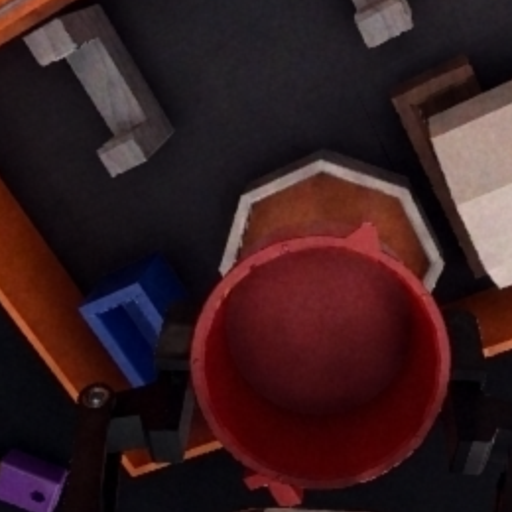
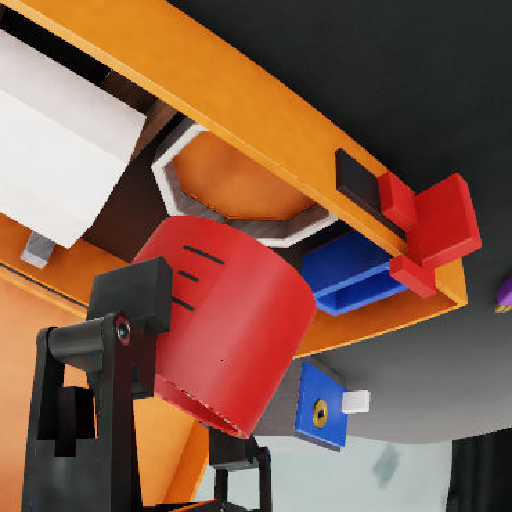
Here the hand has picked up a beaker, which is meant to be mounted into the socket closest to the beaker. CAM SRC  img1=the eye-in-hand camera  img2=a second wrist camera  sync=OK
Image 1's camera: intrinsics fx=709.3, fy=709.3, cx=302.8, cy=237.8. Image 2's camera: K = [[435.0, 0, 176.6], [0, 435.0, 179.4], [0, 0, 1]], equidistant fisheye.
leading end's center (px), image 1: (318, 321)
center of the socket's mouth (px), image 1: (329, 268)
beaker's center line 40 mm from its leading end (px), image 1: (320, 362)
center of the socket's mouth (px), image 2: (248, 194)
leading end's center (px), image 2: (234, 275)
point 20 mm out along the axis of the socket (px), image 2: (241, 241)
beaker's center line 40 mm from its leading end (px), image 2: (164, 384)
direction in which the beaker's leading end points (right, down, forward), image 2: [0.53, -0.69, 0.49]
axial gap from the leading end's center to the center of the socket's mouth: 32.7 mm
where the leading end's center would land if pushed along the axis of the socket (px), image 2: (246, 194)
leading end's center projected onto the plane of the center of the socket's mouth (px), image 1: (329, 266)
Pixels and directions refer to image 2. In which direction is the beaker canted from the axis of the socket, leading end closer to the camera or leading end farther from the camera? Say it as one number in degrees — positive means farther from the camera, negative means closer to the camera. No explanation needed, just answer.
-4
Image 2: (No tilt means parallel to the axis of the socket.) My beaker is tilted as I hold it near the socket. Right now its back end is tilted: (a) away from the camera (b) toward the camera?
a
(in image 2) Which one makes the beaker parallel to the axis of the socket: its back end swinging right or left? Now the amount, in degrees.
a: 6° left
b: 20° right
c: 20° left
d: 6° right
b
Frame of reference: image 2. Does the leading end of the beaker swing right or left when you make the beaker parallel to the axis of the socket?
left
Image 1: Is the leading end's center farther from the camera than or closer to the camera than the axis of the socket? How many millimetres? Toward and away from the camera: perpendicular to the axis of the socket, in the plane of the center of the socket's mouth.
closer, 0.5 mm
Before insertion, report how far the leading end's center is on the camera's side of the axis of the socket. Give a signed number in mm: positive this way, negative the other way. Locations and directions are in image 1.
+0.5
